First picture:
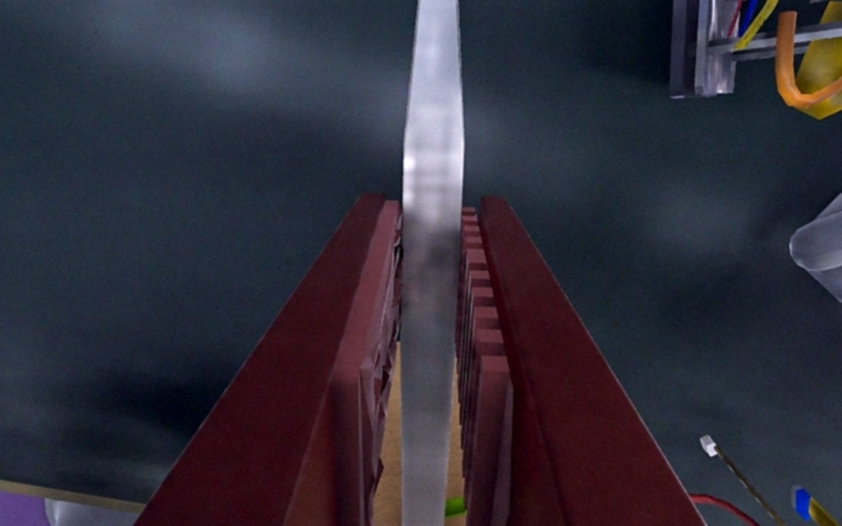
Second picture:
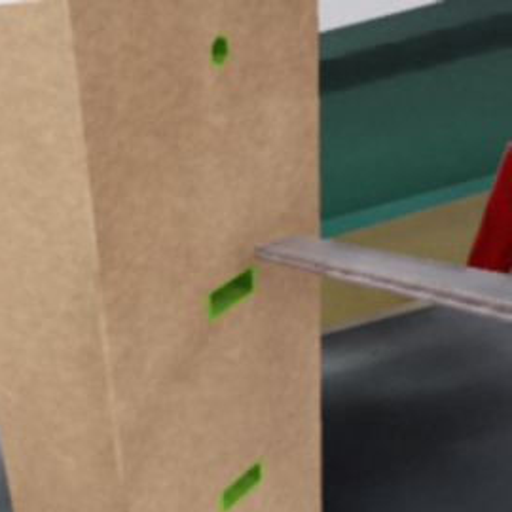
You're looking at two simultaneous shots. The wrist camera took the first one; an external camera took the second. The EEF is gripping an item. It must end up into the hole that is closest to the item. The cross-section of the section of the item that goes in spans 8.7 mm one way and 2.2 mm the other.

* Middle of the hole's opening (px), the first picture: (441, 509)
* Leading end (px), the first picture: (422, 524)
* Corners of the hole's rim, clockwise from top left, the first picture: (417, 507), (463, 498), (466, 512), (419, 521)
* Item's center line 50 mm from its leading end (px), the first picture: (431, 306)
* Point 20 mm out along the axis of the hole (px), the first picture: (427, 439)
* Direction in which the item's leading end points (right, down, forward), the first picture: [-0.03, 0.91, 0.41]
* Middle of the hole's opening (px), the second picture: (231, 292)
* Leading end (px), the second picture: (274, 246)
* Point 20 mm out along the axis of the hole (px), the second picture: (375, 320)
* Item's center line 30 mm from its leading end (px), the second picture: (497, 295)
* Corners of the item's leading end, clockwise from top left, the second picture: (253, 244), (296, 233), (295, 247), (252, 259)
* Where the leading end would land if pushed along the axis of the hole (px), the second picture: (246, 242)
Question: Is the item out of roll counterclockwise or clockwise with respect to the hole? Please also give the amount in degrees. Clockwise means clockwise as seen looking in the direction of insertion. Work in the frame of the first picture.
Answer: Clockwise, 8.7°
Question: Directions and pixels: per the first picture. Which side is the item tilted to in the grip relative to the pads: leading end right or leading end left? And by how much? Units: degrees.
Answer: 0.0°
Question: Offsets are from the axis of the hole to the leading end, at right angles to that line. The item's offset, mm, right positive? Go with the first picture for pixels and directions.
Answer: -4.4 mm
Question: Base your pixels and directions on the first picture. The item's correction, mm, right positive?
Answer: 4.4 mm
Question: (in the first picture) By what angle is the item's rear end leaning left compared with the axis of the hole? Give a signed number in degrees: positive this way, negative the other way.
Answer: -10.6
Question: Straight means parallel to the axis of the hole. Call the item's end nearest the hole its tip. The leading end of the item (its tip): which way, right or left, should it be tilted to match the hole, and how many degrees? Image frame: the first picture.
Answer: Right, 10.6°
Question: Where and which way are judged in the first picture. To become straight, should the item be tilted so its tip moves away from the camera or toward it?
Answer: It should be tilted so its tip moves toward the camera.
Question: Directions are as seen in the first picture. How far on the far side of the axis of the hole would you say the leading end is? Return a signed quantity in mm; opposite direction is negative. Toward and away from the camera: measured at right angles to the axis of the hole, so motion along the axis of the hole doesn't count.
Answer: -5.9
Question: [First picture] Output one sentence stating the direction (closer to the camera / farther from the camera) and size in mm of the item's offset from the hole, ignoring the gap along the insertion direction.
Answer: The item is 5.9 mm closer to the camera.
